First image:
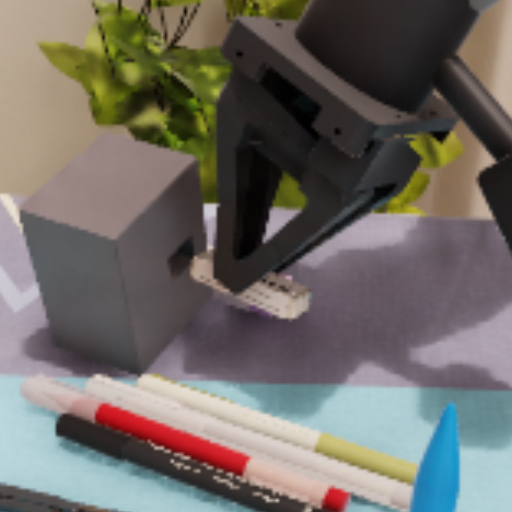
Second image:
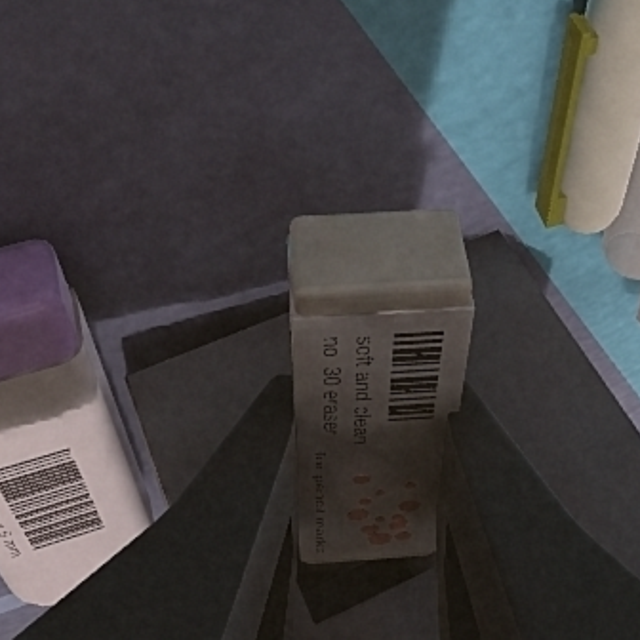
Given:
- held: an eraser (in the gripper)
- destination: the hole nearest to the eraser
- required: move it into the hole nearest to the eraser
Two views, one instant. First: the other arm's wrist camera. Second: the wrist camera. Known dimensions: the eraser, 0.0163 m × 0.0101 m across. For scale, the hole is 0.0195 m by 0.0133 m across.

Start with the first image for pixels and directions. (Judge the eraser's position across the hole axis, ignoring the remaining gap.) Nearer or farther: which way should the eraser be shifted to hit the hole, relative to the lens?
Farther
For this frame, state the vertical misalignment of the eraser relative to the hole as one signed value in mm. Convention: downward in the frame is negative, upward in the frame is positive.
+1.4 mm
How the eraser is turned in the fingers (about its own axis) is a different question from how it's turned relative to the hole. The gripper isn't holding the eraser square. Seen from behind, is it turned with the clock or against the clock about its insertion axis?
It's turned against the clock.
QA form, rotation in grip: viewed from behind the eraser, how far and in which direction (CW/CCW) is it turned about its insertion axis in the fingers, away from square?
6° CCW
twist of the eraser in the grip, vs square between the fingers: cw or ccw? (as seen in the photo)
ccw
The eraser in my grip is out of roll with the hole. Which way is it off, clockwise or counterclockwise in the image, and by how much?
Clockwise, by 20°.
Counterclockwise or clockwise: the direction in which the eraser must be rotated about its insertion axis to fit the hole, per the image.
counterclockwise
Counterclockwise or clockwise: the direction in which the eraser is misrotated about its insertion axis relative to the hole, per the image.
clockwise
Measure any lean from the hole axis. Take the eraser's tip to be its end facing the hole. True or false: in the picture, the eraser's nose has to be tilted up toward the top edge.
False
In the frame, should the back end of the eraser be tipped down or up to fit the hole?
up
